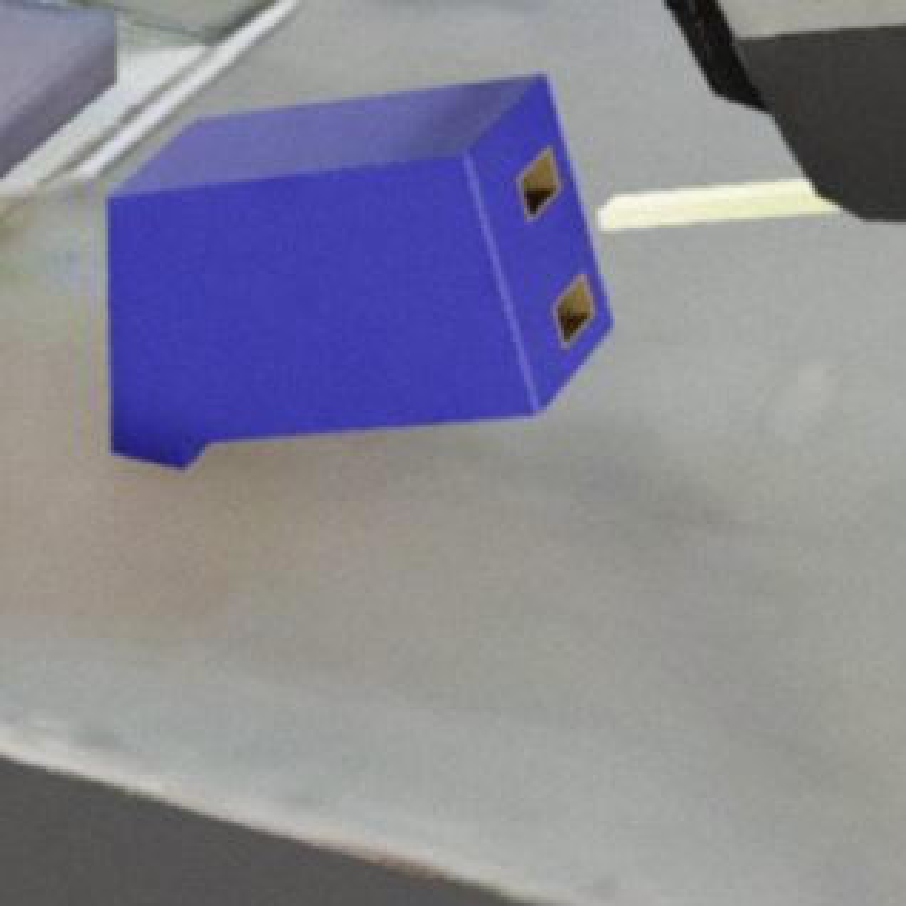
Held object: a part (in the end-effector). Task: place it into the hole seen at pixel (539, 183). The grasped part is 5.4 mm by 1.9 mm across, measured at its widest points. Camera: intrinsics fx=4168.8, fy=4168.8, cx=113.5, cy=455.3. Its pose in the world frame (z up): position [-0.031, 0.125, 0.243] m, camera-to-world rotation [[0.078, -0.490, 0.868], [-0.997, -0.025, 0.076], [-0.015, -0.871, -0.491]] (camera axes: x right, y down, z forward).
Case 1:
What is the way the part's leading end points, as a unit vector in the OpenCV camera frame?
[-0.86, 0.05, 0.51]
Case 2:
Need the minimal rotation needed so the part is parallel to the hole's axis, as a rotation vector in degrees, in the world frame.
[-1, 0, 0]
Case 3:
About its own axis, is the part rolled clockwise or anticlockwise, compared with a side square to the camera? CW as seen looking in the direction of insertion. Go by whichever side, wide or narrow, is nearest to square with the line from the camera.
anticlockwise
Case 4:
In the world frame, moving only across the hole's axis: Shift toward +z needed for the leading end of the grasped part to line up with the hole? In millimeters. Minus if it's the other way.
7
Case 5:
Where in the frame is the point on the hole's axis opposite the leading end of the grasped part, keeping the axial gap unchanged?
[562, 181]
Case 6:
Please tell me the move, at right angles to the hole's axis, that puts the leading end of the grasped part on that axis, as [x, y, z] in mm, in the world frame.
[-7.0, 5.1, 6.7]
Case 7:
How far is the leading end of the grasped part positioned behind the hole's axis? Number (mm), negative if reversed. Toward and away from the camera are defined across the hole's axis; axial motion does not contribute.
10
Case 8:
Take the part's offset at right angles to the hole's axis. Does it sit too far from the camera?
Yes.
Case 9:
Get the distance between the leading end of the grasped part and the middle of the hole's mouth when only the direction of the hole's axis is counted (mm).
2 mm
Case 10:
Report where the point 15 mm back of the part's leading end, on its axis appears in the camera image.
[749, 200]
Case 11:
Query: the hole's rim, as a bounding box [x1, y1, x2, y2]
[519, 149, 558, 218]
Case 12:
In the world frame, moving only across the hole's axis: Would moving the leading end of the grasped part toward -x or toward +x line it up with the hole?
-x
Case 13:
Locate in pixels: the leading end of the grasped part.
[609, 212]
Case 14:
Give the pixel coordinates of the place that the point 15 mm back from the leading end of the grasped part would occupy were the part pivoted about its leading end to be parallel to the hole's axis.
[748, 197]
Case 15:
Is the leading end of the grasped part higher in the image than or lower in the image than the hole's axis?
lower
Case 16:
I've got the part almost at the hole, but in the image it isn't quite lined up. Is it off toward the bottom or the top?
bottom
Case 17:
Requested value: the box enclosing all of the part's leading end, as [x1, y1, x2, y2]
[597, 195, 620, 230]
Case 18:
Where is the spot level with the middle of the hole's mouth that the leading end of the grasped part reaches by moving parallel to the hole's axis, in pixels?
[586, 215]
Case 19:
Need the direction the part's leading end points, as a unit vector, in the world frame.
[0.35, 0.89, -0.28]
